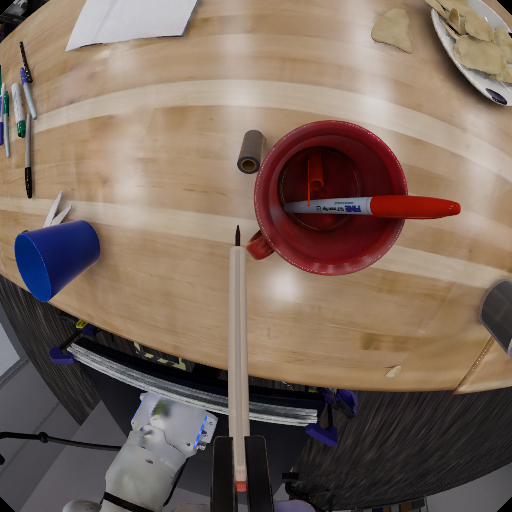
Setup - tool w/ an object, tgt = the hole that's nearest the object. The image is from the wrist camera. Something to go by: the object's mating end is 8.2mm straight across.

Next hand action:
Swing the object's rear end 7.1° left, pivoting on its leading end. Shift the object 2.0 mm to the far side. Then slide it straight in.
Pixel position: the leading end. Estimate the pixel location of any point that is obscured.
[238, 225]
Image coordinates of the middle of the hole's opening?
[248, 165]
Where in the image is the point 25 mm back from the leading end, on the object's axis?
[237, 266]
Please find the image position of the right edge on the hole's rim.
[254, 166]
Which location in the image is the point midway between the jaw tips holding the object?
[240, 448]
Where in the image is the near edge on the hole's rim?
[249, 160]
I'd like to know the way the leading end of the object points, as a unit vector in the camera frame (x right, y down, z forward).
[-0.03, -0.86, 0.51]
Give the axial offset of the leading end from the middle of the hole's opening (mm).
55.3
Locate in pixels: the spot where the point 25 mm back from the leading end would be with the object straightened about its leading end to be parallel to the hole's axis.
[231, 265]
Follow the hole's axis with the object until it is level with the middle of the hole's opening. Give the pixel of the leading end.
[249, 163]
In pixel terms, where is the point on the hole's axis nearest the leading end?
[237, 227]
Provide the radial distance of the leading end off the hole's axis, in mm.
2.0
